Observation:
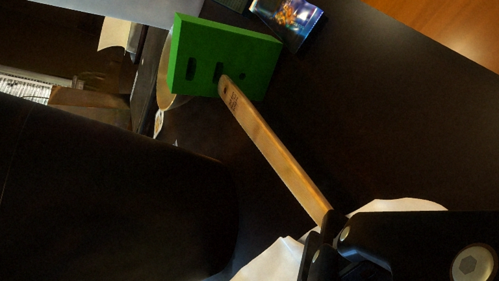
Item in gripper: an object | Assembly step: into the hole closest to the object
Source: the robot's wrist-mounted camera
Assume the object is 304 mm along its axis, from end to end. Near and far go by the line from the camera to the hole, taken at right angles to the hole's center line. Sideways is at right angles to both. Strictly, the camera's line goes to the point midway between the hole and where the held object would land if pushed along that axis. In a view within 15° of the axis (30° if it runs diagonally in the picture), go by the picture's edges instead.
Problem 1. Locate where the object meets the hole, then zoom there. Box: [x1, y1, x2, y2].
[180, 30, 280, 130]
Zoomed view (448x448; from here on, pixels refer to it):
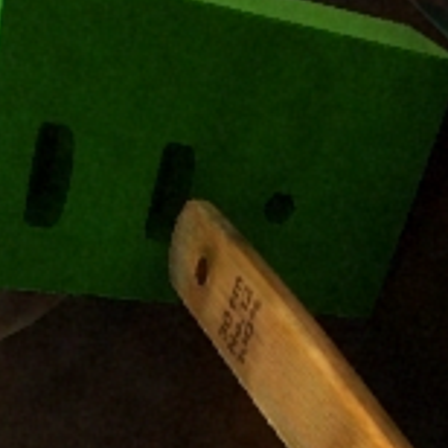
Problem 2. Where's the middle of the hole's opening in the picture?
[171, 193]
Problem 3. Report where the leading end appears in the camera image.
[185, 235]
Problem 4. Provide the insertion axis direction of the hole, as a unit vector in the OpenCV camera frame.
[-0.40, -0.60, 0.69]
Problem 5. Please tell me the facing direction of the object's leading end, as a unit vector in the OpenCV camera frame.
[-0.41, -0.59, 0.70]
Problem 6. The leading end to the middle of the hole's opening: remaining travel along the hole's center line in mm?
5.1 mm
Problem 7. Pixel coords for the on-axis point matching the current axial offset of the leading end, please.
[178, 202]
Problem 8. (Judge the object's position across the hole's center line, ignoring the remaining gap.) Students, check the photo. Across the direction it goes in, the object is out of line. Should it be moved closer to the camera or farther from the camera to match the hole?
Closer
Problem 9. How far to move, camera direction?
8.0 mm toward the camera.
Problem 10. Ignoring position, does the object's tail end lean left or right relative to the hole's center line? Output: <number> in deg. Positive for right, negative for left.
+0.9
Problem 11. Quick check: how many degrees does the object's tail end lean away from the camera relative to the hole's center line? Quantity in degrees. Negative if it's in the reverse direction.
-0.7
